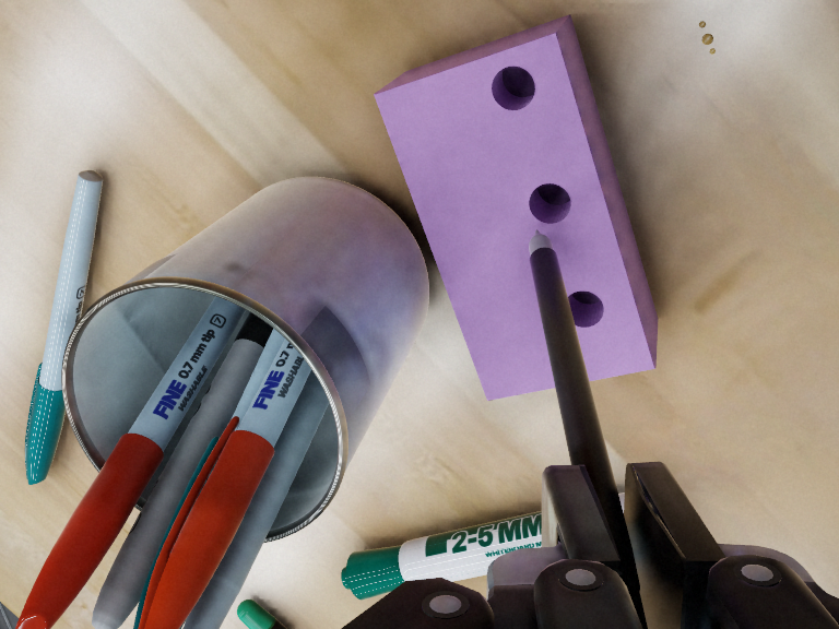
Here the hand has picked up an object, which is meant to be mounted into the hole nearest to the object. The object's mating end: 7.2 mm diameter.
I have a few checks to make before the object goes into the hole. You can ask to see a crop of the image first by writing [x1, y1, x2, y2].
[470, 150, 640, 320]
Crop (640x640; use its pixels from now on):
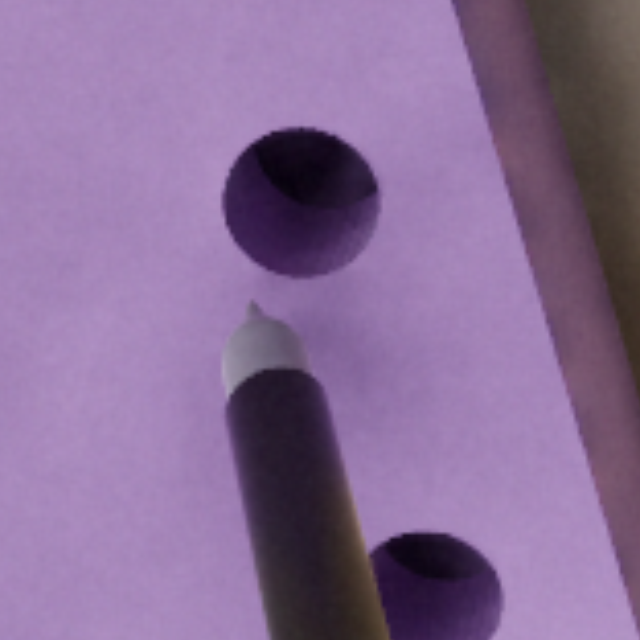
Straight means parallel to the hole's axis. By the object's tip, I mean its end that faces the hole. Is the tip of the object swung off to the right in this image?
No.
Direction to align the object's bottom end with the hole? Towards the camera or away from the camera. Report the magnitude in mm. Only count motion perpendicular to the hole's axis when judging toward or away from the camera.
8.1 mm towards
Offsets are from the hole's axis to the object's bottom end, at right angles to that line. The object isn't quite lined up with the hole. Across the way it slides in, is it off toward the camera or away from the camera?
away
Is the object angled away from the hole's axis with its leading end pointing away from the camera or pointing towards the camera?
Towards
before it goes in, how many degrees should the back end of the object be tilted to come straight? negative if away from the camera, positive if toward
+4°
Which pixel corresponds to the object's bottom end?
(251, 304)
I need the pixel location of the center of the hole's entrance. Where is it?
(300, 203)
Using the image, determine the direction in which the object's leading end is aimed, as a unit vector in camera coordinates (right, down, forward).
[-0.01, -0.57, 0.82]
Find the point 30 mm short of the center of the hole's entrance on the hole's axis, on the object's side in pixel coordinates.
(241, 353)
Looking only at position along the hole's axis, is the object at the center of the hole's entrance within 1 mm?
Yes
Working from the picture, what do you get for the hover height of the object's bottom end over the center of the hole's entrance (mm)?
0.7
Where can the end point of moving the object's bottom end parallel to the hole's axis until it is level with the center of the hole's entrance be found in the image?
(253, 300)
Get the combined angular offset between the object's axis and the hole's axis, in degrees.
17
